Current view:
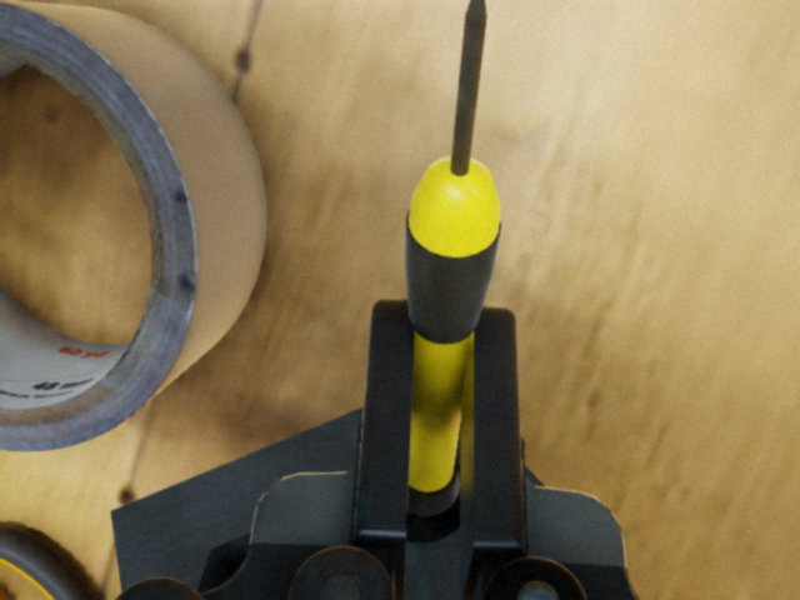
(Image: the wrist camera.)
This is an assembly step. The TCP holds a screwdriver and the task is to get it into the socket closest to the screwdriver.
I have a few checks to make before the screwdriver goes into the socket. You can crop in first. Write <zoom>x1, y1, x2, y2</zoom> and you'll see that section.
<zoom>250, 290, 560, 600</zoom>
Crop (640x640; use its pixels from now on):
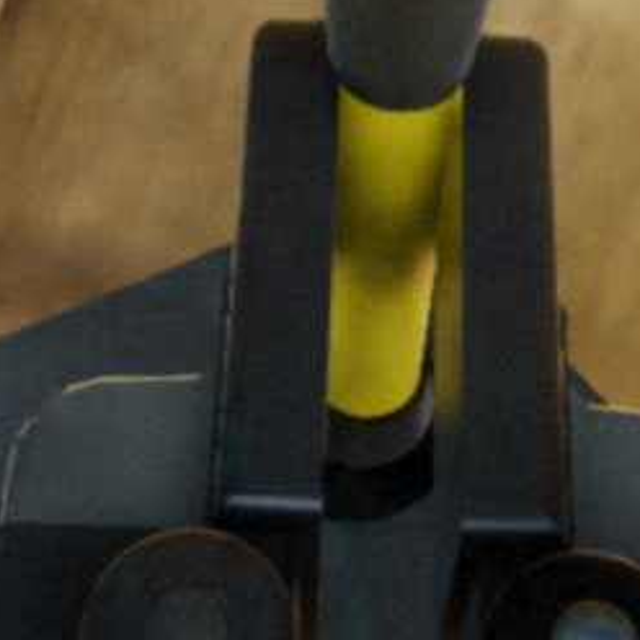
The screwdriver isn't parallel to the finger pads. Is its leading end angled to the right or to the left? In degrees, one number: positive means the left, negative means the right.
1
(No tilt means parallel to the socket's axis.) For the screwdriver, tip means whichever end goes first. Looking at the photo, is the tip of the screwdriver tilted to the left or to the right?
To the left.
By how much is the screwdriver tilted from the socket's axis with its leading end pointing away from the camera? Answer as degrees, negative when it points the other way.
9
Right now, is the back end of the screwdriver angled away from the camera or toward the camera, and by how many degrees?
Toward the camera, 9 degrees
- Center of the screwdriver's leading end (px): [360, 411]
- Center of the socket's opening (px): [361, 429]
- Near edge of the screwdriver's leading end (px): [380, 472]
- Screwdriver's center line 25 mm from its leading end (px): [375, 275]
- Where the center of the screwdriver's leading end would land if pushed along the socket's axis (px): [366, 428]
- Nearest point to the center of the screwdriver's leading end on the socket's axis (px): [355, 412]
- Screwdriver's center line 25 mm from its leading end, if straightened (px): [304, 253]
